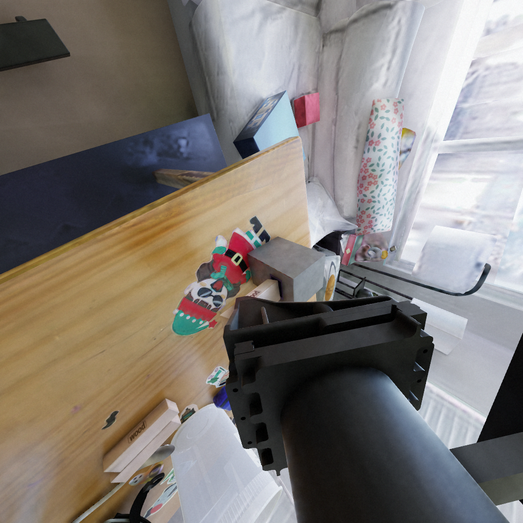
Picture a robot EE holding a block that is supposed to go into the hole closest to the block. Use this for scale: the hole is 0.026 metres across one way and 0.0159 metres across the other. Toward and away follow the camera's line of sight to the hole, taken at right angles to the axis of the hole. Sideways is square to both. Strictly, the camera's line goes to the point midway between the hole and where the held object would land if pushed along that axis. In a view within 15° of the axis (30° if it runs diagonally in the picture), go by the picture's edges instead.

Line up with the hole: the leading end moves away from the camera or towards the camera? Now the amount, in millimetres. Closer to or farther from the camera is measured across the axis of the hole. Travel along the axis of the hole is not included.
Can't tell exactly from this view: probably between 4 mm towards and 7 mm away. A closer look or another angle would help.
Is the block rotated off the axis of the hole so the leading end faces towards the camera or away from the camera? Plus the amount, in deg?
18° away
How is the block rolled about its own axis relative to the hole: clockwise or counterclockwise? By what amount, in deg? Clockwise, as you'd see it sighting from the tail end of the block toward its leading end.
12° counterclockwise
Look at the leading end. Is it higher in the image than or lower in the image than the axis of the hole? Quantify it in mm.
0 mm
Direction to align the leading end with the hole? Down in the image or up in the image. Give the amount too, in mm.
0 mm
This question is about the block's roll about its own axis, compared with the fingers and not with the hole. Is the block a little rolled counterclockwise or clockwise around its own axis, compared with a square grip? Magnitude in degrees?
1° counterclockwise
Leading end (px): (274, 288)
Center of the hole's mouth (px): (276, 287)
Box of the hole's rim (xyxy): [270, 275, 282, 297]
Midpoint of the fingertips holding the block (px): (244, 308)
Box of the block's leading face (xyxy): [267, 278, 280, 299]
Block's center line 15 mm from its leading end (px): (266, 295)
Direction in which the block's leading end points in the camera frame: [0.58, -0.35, 0.73]
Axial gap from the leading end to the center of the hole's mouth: 5 mm
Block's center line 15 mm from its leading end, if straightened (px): (264, 296)
